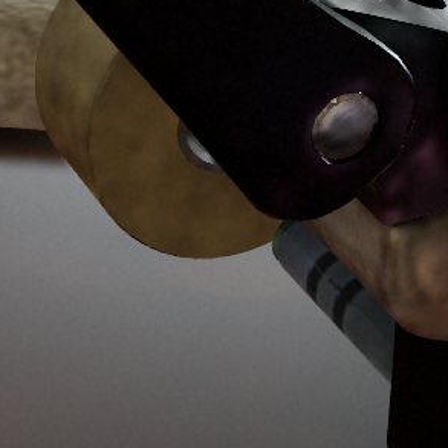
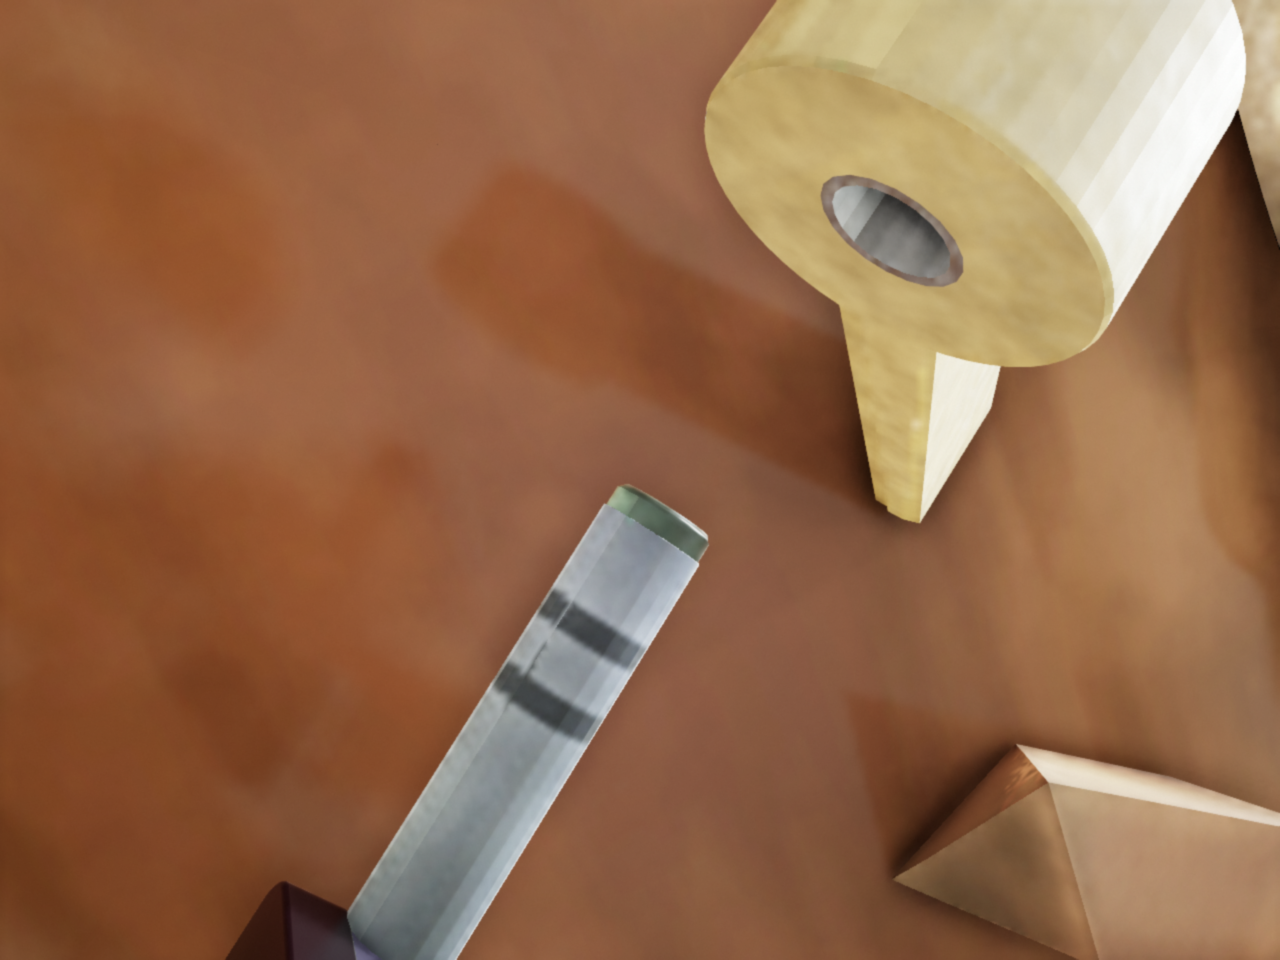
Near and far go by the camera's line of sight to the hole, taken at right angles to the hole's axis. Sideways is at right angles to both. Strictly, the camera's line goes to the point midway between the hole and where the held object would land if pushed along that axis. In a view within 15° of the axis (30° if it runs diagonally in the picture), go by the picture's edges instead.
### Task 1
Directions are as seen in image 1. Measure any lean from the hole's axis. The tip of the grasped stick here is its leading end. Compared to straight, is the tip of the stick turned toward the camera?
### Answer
Yes
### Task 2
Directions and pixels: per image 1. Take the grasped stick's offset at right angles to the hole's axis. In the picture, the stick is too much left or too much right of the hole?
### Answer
Too much left
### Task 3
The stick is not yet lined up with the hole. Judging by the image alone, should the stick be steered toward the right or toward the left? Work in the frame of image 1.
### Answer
Toward the right
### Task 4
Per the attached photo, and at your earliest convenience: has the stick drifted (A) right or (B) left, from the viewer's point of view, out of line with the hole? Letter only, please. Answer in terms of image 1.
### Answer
B
